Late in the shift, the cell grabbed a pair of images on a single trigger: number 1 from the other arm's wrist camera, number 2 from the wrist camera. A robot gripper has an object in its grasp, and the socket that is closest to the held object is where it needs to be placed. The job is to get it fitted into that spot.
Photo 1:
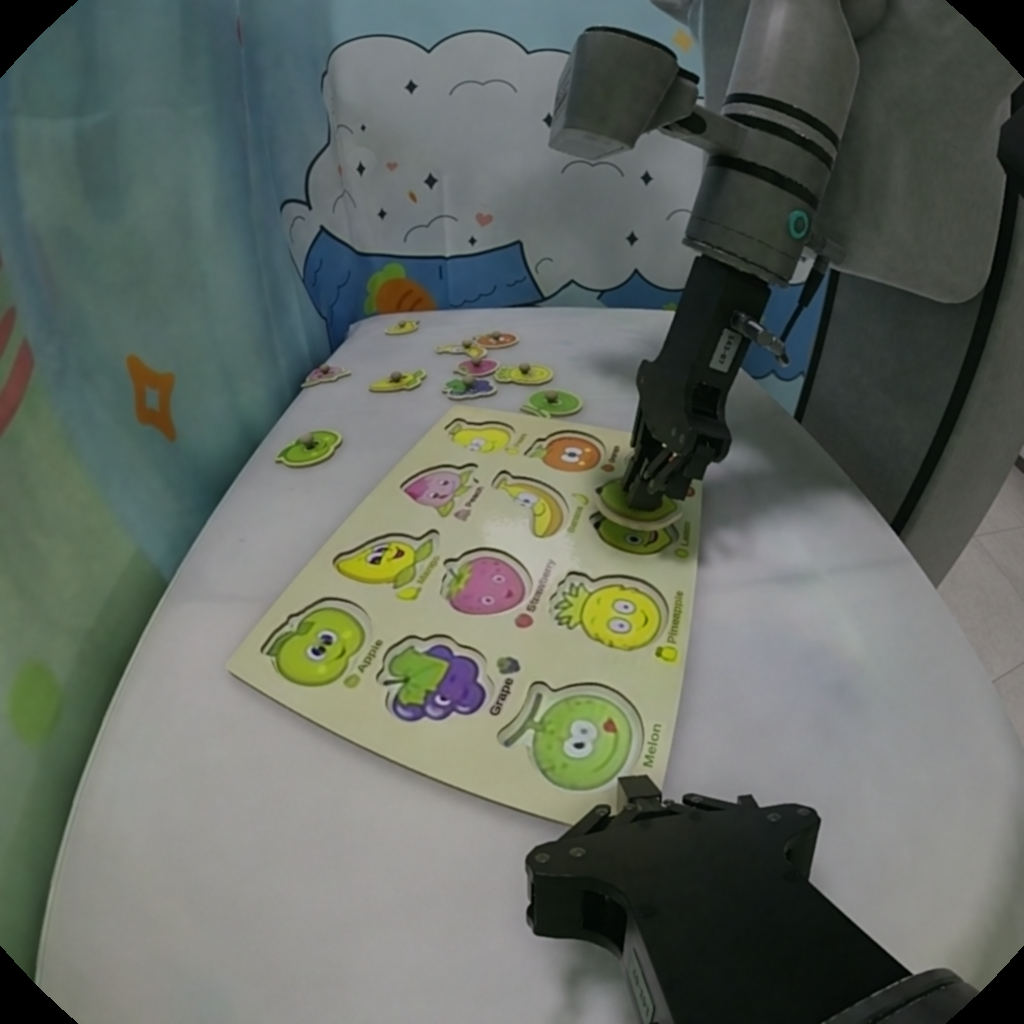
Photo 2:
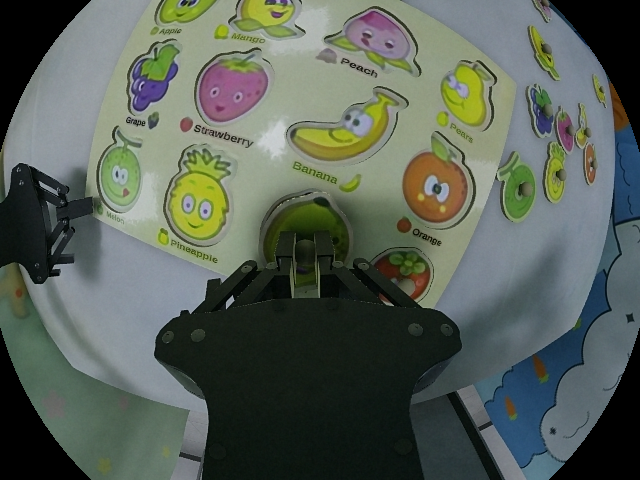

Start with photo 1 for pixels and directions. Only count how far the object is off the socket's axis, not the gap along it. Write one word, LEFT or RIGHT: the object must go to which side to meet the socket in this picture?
RIGHT

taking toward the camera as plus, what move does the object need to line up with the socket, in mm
+2.6 mm

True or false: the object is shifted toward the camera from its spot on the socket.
False
